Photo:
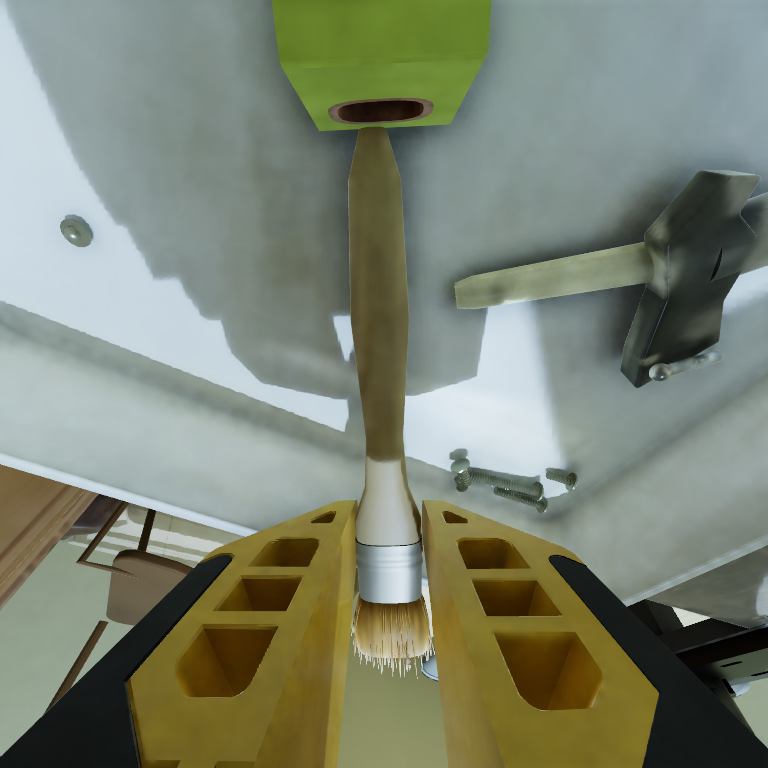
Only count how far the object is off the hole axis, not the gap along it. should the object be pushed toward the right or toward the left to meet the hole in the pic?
toward the right
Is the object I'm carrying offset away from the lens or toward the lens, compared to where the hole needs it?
It's offset away from the lens.
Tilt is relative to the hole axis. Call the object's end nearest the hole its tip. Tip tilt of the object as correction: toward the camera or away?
As correction, the tip should be tilted 4° toward the camera.
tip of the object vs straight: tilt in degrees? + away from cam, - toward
+4°
